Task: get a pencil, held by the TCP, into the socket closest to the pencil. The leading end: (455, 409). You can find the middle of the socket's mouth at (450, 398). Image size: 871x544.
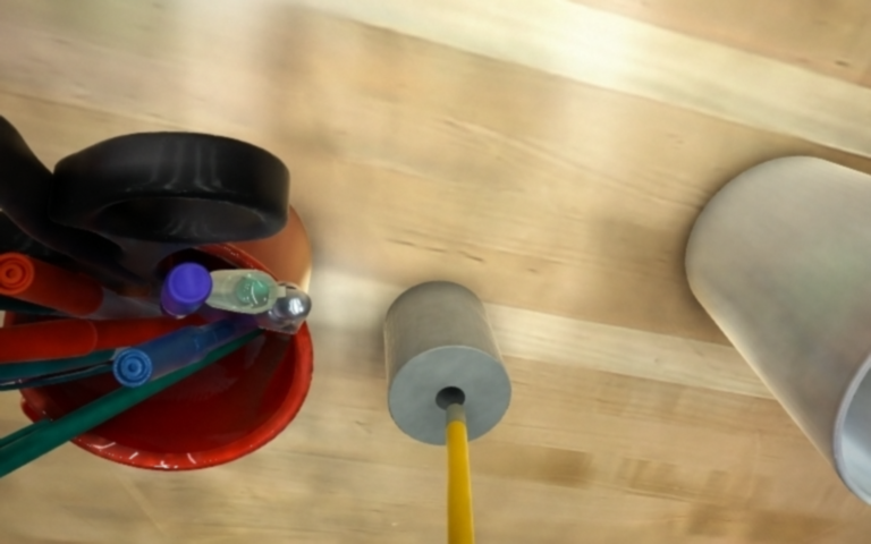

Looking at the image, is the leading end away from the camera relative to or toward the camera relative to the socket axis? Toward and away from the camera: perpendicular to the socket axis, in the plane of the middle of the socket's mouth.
toward
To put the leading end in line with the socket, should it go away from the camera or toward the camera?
away
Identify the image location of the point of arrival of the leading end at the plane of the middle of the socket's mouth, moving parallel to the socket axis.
(451, 390)
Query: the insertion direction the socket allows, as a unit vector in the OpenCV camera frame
[-0.10, -0.45, 0.89]
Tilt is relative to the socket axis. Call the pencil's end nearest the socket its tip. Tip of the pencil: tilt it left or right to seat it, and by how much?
Left by 4°
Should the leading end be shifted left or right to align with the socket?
left
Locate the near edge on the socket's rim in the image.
(447, 386)
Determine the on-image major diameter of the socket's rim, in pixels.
30
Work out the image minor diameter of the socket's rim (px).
24
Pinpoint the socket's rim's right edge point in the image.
(465, 395)
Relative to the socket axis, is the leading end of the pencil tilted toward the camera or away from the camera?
away
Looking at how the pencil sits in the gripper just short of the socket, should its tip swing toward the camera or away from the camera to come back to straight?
Its tip should swing 12° toward the camera.
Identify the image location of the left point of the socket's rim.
(435, 401)
